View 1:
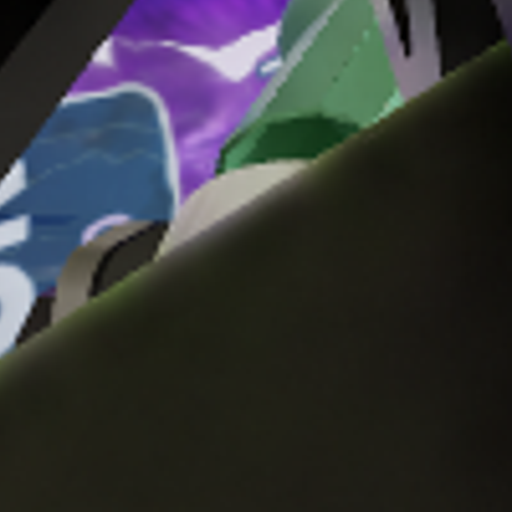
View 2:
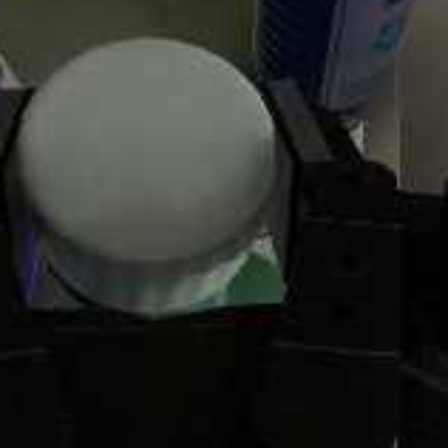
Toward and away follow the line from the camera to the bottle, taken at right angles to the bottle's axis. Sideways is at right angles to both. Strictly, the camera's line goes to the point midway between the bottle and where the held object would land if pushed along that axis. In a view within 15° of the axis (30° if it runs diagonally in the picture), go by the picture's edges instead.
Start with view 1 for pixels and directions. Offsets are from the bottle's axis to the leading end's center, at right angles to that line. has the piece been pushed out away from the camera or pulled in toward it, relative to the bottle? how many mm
pulled in toward the camera, 2 mm
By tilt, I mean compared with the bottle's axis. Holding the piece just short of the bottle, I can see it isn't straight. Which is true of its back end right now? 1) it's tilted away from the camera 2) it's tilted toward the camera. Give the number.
1
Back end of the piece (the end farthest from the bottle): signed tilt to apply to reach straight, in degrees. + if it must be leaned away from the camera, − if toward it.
-9°
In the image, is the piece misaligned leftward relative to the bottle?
No
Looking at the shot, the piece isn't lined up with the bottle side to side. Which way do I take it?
Left
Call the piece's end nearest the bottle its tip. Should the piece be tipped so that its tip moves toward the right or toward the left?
Its tip should move toward the right.
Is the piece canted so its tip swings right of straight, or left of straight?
Left
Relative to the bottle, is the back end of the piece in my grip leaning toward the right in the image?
Yes
